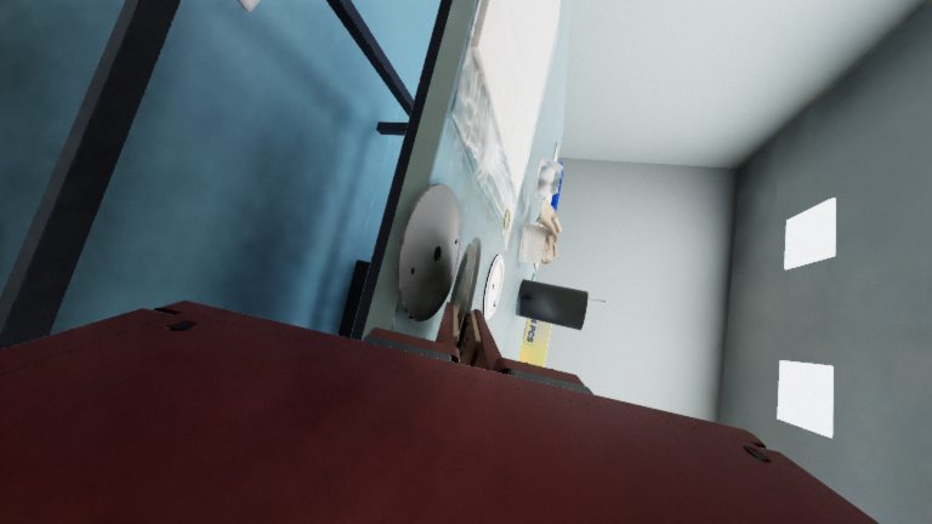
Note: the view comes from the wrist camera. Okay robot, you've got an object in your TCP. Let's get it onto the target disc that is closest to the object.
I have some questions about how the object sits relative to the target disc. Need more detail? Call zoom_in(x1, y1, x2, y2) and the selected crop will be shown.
zoom_in(300, 100, 670, 470)
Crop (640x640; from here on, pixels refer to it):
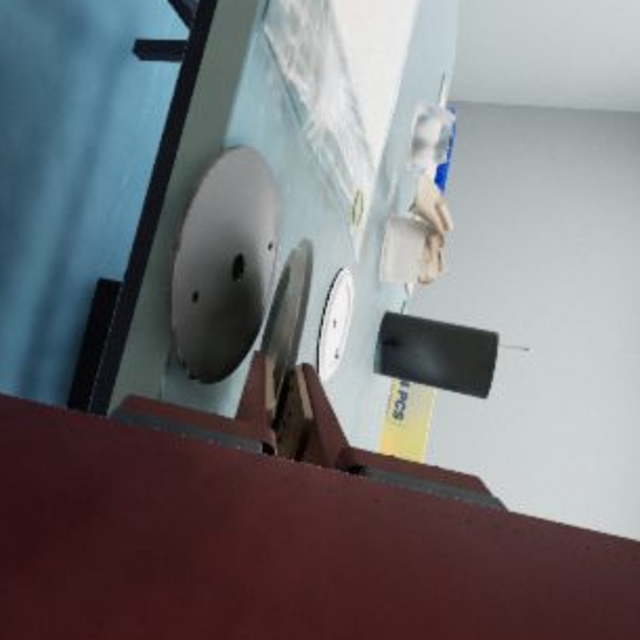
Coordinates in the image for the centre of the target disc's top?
(238, 267)
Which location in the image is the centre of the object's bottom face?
(264, 357)
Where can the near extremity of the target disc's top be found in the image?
(180, 243)
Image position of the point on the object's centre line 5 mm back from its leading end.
(277, 360)
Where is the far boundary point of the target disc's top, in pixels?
(275, 283)
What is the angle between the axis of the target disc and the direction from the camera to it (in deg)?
66.4 degrees
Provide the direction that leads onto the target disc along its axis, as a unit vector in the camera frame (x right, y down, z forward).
[-0.94, -0.17, 0.31]
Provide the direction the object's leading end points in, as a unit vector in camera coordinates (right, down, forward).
[-0.96, -0.25, -0.09]
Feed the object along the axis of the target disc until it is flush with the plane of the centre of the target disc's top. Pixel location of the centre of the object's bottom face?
(217, 346)
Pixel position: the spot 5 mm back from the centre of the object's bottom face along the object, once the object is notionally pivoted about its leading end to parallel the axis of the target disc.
(277, 360)
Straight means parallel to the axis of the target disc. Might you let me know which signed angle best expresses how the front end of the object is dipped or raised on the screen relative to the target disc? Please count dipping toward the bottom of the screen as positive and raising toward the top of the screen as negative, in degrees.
-2.3°
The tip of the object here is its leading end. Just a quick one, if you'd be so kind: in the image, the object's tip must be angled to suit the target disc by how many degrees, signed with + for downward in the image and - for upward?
+2.3°
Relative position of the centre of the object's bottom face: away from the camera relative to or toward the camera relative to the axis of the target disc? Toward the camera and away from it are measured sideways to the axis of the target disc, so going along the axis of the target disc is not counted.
Toward
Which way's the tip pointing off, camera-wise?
Toward the camera.
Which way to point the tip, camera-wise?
Away from the camera.
